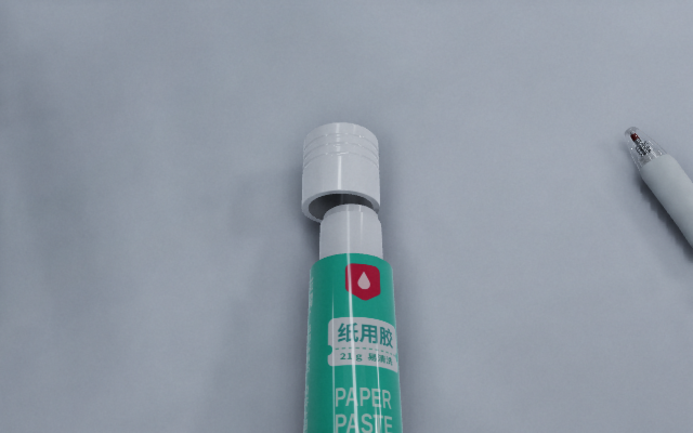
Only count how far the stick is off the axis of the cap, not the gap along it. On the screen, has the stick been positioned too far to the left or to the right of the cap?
It has been positioned too far to the right.

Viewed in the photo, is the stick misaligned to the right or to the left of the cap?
Right

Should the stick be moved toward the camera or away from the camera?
toward the camera

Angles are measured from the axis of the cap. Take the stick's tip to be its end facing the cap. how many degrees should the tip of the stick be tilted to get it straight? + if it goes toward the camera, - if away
+7°
